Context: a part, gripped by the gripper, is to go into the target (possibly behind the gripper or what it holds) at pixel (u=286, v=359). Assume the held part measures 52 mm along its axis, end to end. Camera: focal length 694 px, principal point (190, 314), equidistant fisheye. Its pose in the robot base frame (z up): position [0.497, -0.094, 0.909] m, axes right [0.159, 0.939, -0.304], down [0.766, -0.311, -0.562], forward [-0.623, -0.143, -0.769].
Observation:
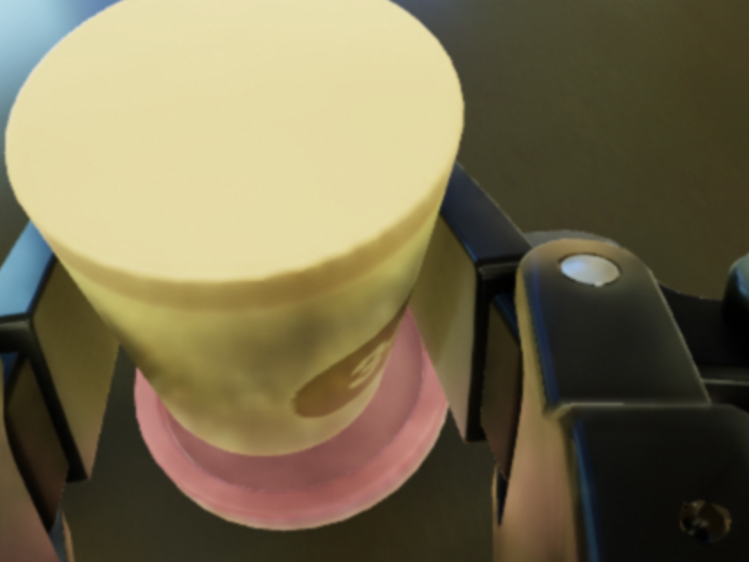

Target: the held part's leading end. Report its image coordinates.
(267, 345)

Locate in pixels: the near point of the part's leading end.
(306, 451)

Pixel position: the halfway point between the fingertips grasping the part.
(250, 224)

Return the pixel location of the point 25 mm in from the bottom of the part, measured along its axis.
(253, 250)

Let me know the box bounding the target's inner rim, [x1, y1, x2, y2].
[158, 251, 425, 490]

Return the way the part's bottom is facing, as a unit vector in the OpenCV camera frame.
[0.17, 0.52, 0.84]

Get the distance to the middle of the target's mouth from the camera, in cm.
11.5 cm

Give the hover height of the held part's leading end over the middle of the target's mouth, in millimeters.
5.8 mm

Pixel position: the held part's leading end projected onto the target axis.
(279, 340)

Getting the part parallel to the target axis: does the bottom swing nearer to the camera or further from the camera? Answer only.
Nearer

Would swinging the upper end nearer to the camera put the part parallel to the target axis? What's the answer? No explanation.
No

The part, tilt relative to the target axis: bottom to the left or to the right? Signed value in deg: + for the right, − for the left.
-7

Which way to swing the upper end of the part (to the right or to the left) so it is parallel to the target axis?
Left

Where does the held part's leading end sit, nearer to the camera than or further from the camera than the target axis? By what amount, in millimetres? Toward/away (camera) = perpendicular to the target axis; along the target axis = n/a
0.0 mm

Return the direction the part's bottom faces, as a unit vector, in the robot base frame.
[-0.10, -0.13, -0.99]

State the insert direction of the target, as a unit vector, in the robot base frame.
[0.00, 0.00, -1.00]

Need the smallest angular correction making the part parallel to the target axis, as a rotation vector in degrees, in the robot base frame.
[7, -6, 0]

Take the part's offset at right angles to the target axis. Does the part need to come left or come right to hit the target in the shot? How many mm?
Right, 2.0 mm

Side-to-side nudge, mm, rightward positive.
2.0 mm
